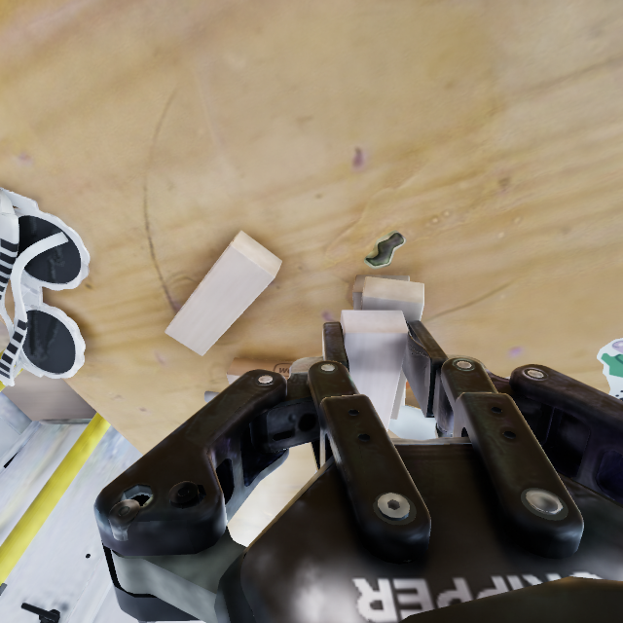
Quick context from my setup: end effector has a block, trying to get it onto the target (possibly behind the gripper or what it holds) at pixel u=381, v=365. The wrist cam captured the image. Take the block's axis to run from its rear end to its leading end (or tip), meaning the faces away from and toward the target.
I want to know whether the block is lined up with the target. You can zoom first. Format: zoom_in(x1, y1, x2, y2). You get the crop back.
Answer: zoom_in(260, 240, 470, 450)
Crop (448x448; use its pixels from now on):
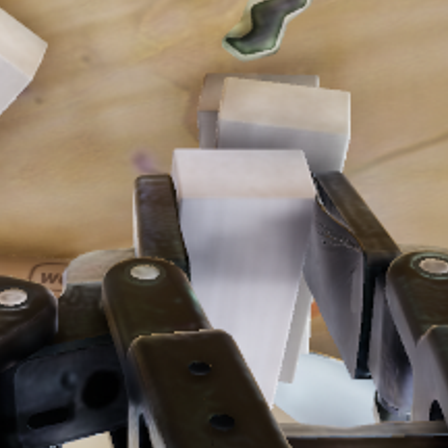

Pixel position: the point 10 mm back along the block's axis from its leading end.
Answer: (223, 325)

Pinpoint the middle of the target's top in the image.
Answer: (259, 267)

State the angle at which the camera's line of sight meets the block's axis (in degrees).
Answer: 47

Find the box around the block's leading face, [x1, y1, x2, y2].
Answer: [150, 147, 303, 400]

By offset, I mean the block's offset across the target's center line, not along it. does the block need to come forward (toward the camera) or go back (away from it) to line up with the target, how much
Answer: forward, 3.6 mm

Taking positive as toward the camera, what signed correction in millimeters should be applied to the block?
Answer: +3.6 mm

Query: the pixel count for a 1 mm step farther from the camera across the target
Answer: 3.3

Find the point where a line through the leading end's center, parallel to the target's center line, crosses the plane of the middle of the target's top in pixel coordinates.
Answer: (220, 274)

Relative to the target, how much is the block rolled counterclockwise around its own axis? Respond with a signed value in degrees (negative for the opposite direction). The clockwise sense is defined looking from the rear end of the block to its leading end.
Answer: -1

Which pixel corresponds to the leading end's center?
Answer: (217, 289)

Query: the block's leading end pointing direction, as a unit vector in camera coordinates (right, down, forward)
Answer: [-0.03, -0.61, 0.79]

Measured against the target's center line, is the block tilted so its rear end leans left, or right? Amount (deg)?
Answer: 13 deg right

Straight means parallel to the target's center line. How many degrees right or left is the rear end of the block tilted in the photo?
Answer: 13° right.

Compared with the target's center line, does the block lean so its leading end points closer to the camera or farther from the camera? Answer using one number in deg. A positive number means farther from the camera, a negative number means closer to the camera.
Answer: 2

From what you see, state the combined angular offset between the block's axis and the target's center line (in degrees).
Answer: 13
